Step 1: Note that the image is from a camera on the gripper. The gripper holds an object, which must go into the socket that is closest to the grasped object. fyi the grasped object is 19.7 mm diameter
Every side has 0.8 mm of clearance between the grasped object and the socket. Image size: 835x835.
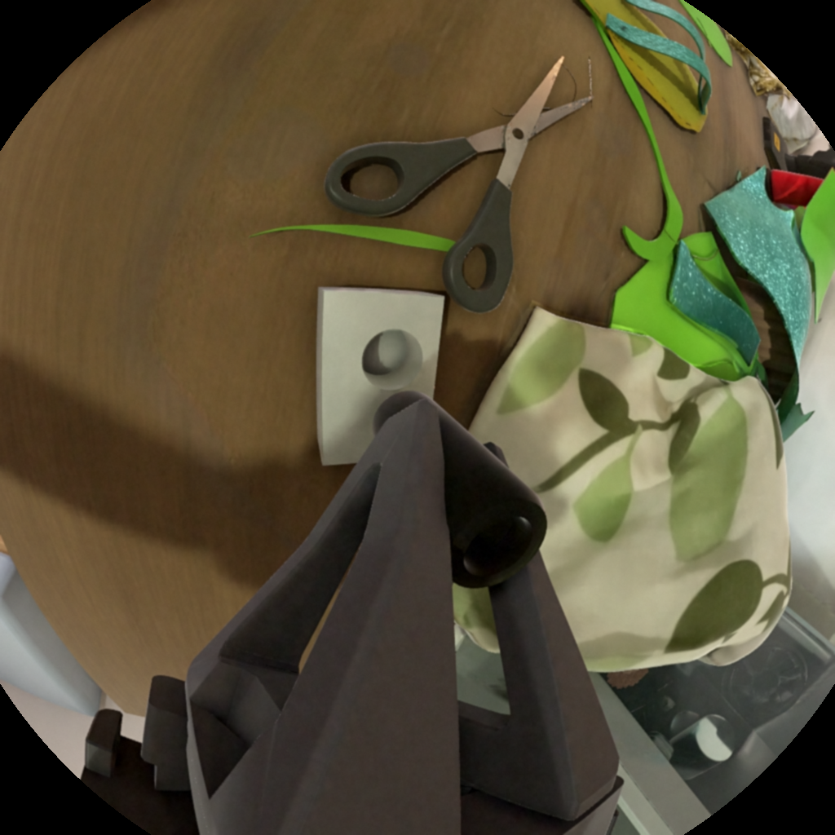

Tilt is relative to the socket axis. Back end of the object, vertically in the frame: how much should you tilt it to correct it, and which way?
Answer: 4°, down
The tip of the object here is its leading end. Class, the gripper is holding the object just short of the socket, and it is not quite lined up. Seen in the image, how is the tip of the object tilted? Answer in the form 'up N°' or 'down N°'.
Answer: down 4°
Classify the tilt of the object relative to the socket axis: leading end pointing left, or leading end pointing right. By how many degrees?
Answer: right, 2°
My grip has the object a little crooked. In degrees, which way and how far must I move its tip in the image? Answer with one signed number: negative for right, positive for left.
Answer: 2°
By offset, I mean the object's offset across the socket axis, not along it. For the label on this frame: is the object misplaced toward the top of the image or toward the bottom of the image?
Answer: Bottom
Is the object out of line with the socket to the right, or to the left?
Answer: left
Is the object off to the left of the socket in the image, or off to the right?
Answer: It's off to the left.
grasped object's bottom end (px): [405, 422]
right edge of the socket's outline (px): [422, 357]
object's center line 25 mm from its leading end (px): [435, 462]
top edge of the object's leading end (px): [404, 389]
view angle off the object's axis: 26°
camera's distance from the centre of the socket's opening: 11.6 cm
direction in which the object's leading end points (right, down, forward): [-0.30, -0.34, 0.89]
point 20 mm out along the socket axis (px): [411, 377]
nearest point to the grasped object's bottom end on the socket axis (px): [416, 382]
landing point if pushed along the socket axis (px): [384, 393]
